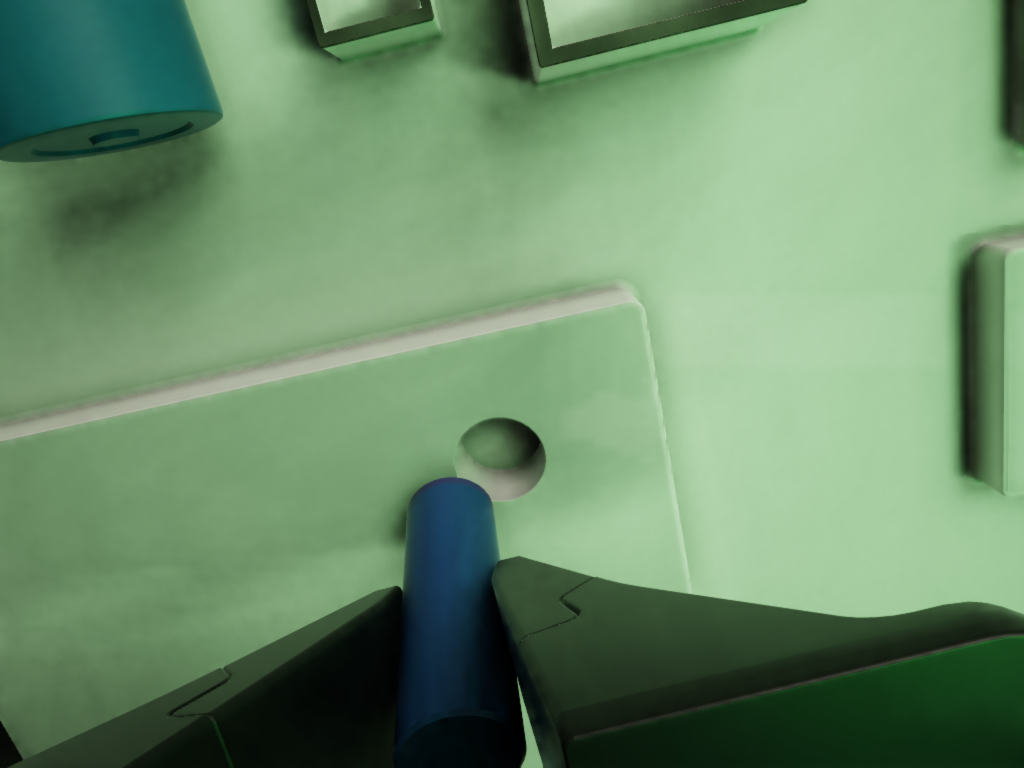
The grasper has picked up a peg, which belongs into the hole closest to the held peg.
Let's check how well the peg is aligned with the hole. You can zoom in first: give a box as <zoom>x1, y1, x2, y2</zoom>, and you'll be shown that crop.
<zoom>220, 268, 720, 768</zoom>
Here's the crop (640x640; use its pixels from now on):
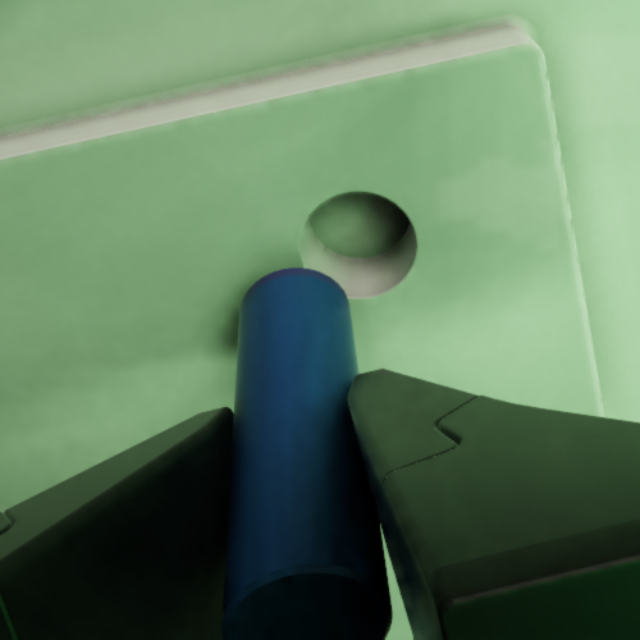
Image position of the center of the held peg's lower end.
(295, 312)
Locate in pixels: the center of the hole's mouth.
(358, 246)
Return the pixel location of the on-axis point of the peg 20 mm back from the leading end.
(298, 407)
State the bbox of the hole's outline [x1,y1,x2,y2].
[300, 192, 415, 298]
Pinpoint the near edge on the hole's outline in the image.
(364, 192)
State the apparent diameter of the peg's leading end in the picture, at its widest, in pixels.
110
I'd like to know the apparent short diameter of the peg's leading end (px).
90
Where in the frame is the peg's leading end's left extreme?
(239, 310)
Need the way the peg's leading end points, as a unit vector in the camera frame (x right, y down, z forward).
[-0.10, -0.42, 0.90]
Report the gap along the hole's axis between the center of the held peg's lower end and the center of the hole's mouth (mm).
2.2
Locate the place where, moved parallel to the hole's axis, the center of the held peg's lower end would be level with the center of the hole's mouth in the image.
(296, 305)
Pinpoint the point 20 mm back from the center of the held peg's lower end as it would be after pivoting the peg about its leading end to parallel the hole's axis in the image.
(281, 392)
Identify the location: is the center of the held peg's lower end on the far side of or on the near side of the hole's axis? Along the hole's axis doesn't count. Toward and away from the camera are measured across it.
far side
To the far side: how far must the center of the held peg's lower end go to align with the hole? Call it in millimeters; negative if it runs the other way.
-10.5
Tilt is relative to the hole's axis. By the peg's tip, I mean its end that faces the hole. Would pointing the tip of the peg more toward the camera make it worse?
Yes
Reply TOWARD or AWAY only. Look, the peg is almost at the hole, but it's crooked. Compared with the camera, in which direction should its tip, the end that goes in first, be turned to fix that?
AWAY
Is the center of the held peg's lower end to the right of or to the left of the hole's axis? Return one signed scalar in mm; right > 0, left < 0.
-8.1
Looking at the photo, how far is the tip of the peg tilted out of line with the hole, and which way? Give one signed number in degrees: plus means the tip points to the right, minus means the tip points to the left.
-7°
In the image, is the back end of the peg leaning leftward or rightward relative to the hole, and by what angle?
Rightward, 7°
